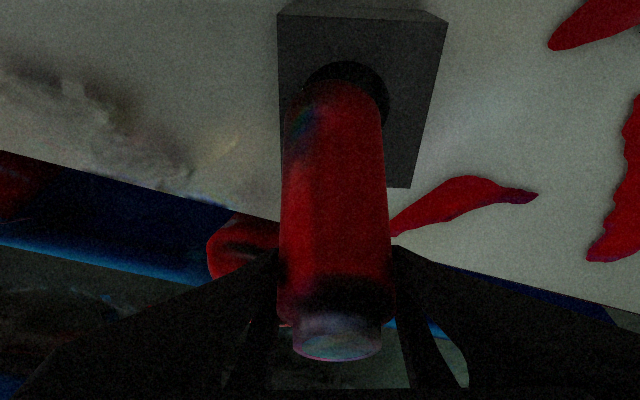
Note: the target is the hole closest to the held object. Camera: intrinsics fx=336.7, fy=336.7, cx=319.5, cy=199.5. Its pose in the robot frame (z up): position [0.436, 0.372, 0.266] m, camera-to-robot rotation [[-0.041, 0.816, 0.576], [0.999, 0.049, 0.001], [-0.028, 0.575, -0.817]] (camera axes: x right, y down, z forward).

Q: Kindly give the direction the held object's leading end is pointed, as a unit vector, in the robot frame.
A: [-0.22, -0.02, -0.97]

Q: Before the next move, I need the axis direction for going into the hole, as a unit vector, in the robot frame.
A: [0.00, 0.00, -1.00]

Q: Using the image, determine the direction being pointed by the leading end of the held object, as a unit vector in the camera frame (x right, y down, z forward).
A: [0.01, -0.74, 0.67]

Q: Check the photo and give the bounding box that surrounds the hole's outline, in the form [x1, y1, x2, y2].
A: [298, 60, 389, 150]

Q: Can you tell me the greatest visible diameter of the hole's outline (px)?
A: 92 px

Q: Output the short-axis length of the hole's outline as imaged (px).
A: 88 px

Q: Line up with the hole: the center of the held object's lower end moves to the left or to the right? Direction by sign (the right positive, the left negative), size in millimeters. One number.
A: 6.2

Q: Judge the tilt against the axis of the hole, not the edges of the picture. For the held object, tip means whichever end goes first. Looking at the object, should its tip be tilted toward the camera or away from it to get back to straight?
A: away

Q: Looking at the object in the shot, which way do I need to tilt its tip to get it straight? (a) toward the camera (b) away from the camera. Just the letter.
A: b

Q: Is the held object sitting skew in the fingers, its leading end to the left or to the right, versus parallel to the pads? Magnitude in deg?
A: right, 1 degree

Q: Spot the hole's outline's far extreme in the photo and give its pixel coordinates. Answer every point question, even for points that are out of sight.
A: [345, 150]

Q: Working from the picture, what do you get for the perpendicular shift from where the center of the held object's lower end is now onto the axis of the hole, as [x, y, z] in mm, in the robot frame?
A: [-1.2, 6.1, 0.0]

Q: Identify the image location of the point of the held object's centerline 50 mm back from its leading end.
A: [333, 193]

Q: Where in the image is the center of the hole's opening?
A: [343, 108]

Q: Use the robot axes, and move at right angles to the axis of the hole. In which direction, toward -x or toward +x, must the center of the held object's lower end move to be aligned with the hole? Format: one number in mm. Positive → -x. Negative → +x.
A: 1.2

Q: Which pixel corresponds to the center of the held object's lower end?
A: [332, 120]
